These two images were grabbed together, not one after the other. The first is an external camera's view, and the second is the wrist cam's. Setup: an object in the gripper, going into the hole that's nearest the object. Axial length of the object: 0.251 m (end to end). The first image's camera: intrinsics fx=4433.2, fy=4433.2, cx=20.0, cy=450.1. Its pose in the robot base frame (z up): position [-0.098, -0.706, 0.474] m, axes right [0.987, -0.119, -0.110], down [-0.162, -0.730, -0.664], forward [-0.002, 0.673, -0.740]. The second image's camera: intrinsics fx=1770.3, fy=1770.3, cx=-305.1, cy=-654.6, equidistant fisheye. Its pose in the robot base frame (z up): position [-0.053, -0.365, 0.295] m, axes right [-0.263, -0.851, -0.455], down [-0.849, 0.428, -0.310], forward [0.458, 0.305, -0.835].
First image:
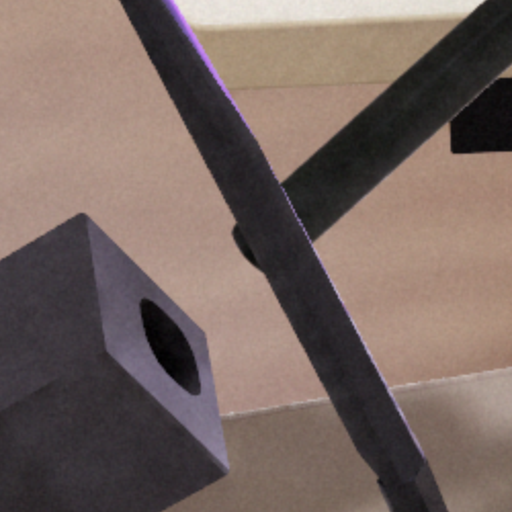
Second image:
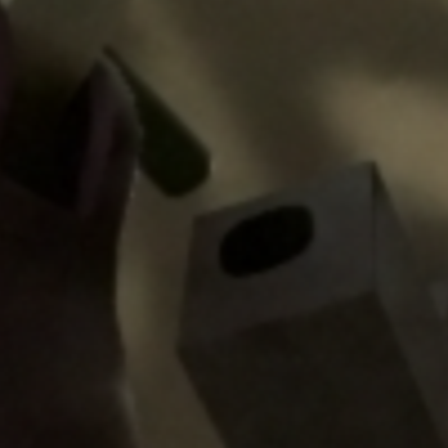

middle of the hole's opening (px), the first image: (170, 347)
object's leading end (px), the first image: (248, 257)
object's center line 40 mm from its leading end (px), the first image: (484, 44)
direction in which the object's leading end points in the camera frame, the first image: [-0.73, 0.65, 0.21]
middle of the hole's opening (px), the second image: (266, 239)
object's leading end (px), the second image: (193, 179)
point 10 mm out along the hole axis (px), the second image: (240, 182)
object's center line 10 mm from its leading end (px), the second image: (145, 129)
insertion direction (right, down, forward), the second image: [0.45, 0.89, 0.00]
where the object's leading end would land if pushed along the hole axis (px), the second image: (233, 262)
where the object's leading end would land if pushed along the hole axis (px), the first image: (154, 311)
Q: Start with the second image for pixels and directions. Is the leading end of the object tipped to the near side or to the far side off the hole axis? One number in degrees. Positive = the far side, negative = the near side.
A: -1
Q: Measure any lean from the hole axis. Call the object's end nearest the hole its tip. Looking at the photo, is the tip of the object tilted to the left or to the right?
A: To the right.
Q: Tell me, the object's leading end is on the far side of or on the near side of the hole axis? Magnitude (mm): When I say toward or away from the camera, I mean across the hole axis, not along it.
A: near side, 1.3 mm
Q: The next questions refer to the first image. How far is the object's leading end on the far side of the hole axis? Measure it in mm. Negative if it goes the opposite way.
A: 1.6
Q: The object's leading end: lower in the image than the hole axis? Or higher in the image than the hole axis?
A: higher
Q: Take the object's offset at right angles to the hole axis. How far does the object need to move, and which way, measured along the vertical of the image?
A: 5.0 mm toward the bottom
